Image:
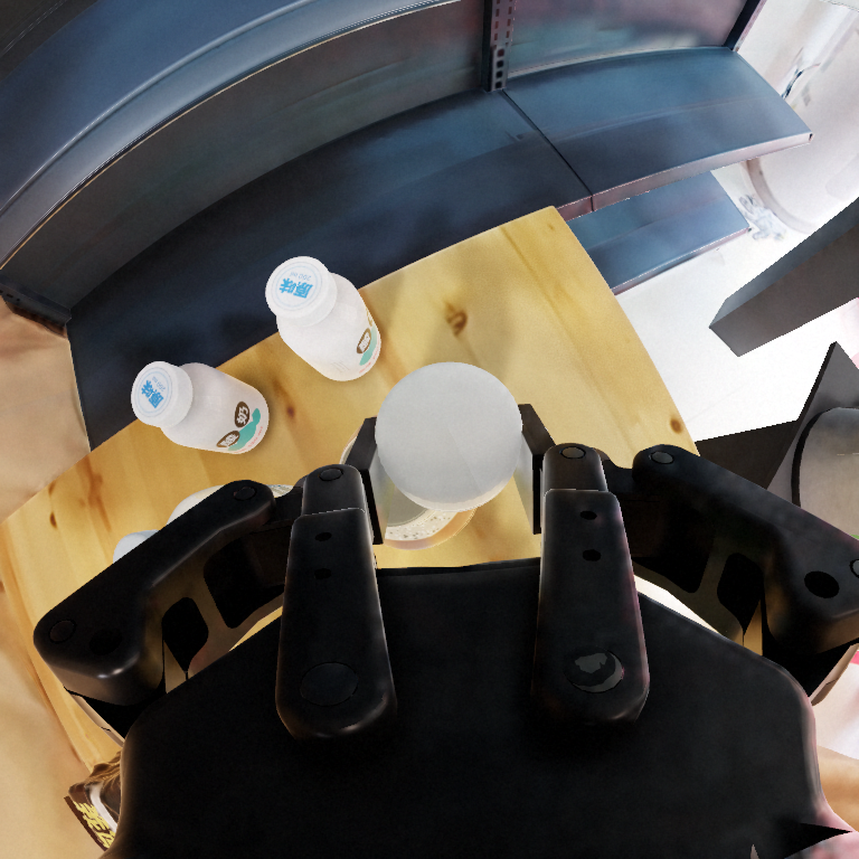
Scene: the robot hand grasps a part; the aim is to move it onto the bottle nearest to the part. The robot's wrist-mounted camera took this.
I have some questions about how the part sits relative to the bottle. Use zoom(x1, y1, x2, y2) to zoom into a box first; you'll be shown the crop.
zoom(250, 210, 650, 610)
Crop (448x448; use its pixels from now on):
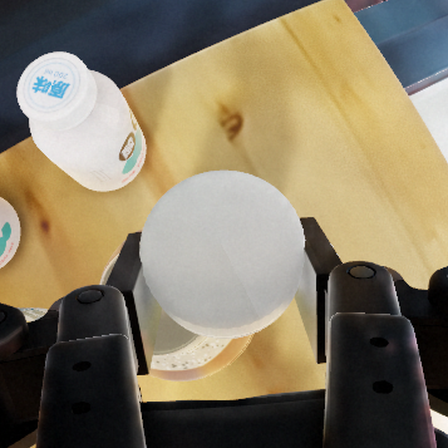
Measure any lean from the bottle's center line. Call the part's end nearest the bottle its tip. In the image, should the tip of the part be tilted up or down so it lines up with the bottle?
up
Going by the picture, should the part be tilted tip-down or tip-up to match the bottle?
tip-up
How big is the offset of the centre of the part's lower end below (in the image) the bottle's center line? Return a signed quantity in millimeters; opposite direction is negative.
-8.9
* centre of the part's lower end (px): (225, 263)
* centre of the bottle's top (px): (155, 298)
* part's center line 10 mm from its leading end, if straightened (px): (224, 259)
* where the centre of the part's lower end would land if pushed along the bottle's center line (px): (225, 265)
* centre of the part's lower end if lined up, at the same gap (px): (152, 298)
